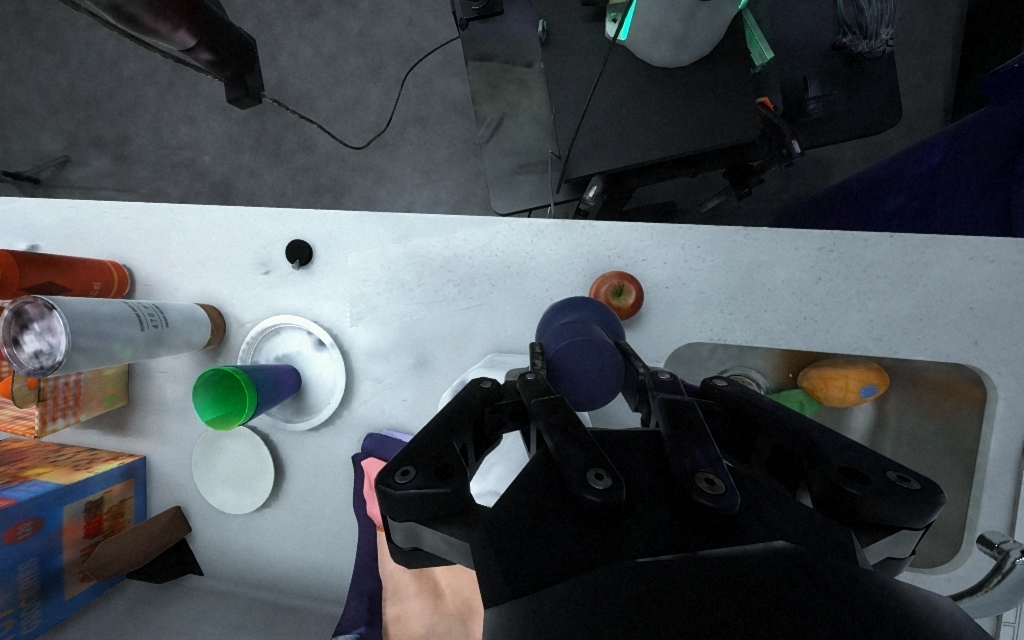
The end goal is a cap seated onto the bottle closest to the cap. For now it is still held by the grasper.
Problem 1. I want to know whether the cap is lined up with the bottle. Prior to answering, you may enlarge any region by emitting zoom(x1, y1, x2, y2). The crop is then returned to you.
zoom(510, 290, 650, 430)
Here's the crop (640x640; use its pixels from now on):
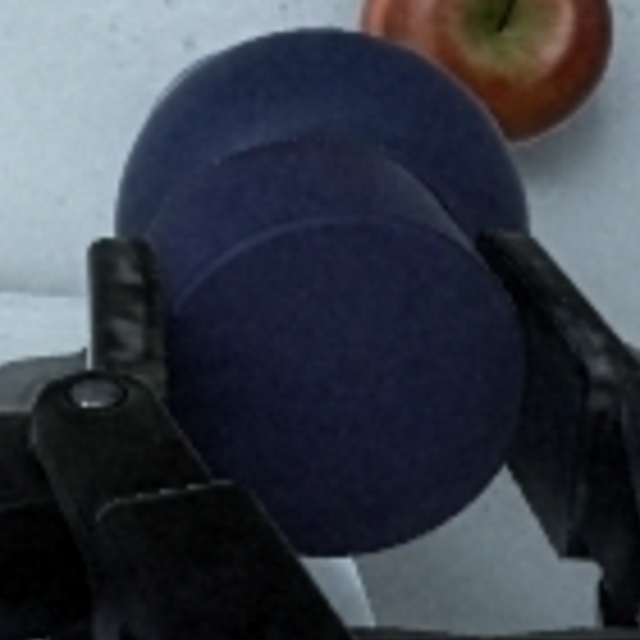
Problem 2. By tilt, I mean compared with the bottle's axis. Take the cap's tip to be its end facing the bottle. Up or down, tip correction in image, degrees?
Down 15°
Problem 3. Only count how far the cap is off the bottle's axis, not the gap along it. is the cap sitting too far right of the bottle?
no
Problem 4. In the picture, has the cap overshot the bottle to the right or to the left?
It has overshot to the left.
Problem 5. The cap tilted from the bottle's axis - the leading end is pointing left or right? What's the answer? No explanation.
Left
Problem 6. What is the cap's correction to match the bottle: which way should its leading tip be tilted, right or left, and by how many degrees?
Right, 5 degrees
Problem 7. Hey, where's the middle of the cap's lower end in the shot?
(294, 293)
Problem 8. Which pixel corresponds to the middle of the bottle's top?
(351, 269)
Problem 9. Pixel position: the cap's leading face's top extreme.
(304, 135)
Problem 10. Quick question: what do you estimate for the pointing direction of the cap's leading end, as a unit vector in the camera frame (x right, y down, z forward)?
[0.03, -0.30, 0.95]
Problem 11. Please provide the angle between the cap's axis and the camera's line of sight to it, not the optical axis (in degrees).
26 deg
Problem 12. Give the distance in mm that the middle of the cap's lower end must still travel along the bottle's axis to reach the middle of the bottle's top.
Can't tell exactly when looking along the axis: probably 10 to 31 mm. A side view would settle it.
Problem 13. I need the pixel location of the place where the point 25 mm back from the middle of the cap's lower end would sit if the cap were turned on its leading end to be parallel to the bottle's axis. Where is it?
(315, 330)
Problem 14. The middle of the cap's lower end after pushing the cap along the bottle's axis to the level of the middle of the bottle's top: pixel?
(280, 266)
